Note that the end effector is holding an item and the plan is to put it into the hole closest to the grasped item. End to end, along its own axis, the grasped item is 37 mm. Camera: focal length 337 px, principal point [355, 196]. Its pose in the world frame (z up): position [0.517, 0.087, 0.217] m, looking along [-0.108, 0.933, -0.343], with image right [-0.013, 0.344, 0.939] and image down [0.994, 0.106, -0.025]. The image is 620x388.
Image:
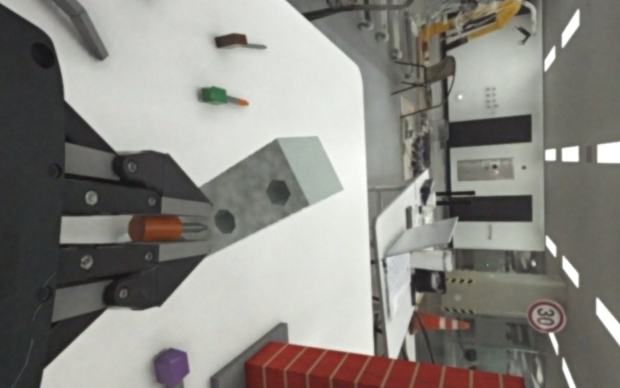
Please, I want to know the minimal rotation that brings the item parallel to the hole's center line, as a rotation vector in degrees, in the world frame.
[-5, -2, 15]
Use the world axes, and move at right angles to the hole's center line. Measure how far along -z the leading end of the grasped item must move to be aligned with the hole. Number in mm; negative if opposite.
-9
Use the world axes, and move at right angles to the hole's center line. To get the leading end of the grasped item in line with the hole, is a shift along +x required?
No
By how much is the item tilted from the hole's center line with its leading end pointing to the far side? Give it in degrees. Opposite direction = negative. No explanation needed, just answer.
-1
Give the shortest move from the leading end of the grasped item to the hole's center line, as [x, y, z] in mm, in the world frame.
[-2.1, -0.6, 9.1]
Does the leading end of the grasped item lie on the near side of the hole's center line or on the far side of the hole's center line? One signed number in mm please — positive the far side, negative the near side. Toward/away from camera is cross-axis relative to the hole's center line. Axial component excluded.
9
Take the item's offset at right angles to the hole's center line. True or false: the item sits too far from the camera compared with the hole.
True
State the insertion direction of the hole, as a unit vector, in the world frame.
[-0.29, 0.96, 0.00]
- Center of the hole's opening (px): [224, 221]
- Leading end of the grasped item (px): [206, 227]
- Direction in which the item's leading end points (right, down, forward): [0.43, 0.07, 0.90]
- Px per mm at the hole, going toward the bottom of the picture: 1.9
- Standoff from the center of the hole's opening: 4 mm
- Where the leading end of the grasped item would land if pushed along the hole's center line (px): [212, 225]
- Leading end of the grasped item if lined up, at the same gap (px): [219, 223]
